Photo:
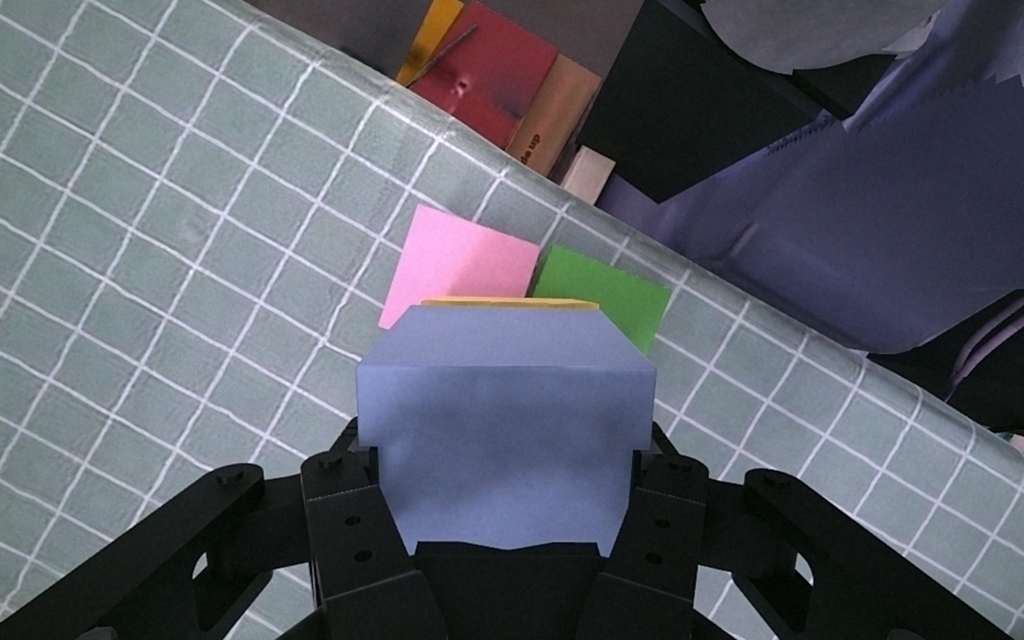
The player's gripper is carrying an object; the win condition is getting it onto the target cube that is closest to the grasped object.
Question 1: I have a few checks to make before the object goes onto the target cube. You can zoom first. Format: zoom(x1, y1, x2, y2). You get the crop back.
zoom(330, 180, 720, 570)
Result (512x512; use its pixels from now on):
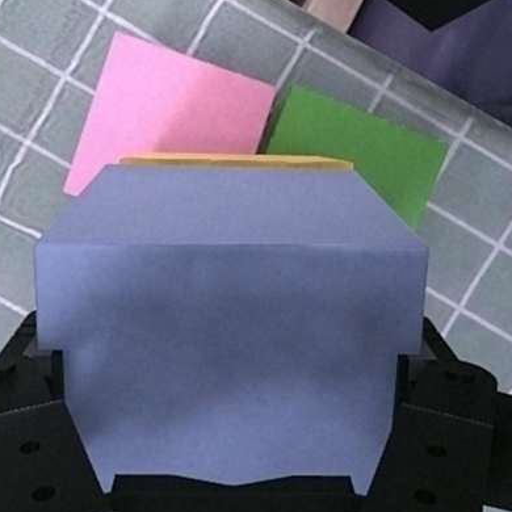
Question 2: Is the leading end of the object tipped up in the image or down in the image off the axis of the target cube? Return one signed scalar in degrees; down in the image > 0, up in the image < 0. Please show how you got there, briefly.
Leading end at [228, 283]
50 mm back along its center line: [228, 371]
If it were straight, that would be at [230, 333]
The difference has a component of 38.0 px down in the image
At about 4.6 px/mm, that's 38.0 / 4.6 = 8.3 mm
Its tail end leans asin(8.3 / 50) = 10° that way, so its leading end points up in the image
Final answer: -10
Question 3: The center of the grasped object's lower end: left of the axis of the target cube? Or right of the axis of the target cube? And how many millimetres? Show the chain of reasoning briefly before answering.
Leading end at [228, 283], target cube at [234, 276]
Gap along the axis ≈ 8.4 mm
Pushed straight on, it lands at [228, 277]
Its miss has a component of 5.6 px left
Scale that way ≈ 3.31 px/mm
Offset = 5.6 / 3.31 = 1.7 mm
Final answer: left, 1.7 mm
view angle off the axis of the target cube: 12°
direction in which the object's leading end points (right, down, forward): [-0.02, -0.23, 0.97]
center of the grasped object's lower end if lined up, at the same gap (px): [234, 282]
